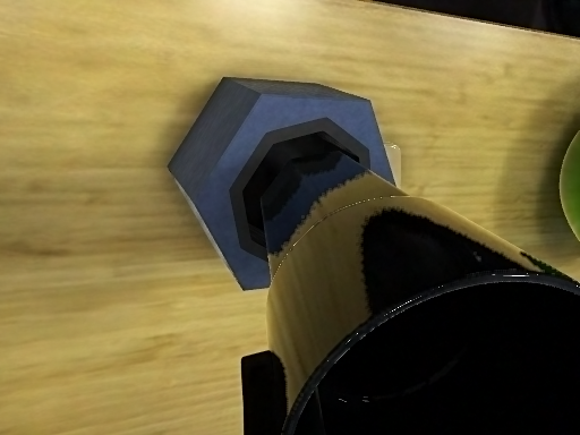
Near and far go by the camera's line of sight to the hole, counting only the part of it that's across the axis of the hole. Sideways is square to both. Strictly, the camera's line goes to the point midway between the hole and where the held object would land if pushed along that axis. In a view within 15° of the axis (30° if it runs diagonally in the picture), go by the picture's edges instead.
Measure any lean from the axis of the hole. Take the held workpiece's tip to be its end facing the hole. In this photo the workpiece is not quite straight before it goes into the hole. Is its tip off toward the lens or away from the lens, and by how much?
Away from the lens, 12°
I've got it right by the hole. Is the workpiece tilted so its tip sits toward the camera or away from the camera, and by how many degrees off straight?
Tip away from the camera, 12°
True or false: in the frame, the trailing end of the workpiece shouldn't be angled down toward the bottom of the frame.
True
